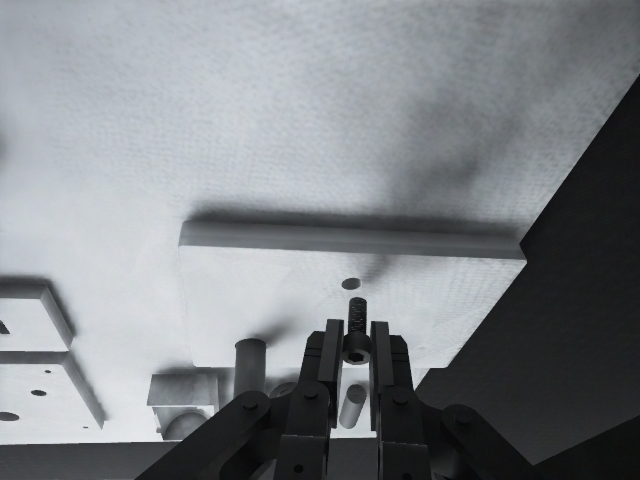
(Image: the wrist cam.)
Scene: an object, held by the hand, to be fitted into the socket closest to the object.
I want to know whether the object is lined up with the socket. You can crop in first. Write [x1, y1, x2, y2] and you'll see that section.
[290, 260, 400, 370]
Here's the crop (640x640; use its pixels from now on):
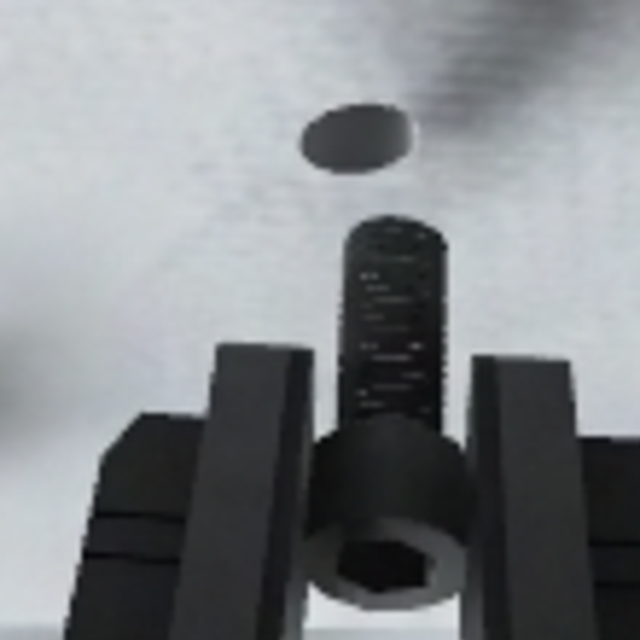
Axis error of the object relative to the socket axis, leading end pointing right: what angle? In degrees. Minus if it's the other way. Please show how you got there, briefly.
Leading end at (395,244)
20 mm back along its center line: (388,469)
If it were straight, that would be at (428,480)
The difference has a component of 38.5 px left
At about 14.13 px/mm, that's 38.5 / 14.13 = 2.7 mm
Its rear end leans asin(2.7 / 20) = 8° that way, so its leading end points right
So: 8
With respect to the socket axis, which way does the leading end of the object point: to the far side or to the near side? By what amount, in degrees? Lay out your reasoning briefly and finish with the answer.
If it were straight, the object would be seen about 57° from end-on
It's seen about 52° from end-on
Its rear end leans 57 - 52 = 5° to the near side, so its leading end points to the far side
So: far side, 5°
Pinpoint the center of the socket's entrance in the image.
(359,140)
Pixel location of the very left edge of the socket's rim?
(301,148)
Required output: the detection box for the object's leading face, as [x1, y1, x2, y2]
[343, 211, 447, 275]
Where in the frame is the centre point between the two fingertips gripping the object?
(386,520)
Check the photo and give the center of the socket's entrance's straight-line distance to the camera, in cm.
20.6 cm
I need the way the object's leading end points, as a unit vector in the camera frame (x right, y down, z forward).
[0.08, -0.70, 0.71]
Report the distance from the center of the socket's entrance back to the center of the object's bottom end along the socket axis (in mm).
8.2 mm
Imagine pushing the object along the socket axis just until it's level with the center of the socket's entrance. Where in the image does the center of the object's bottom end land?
(382,155)
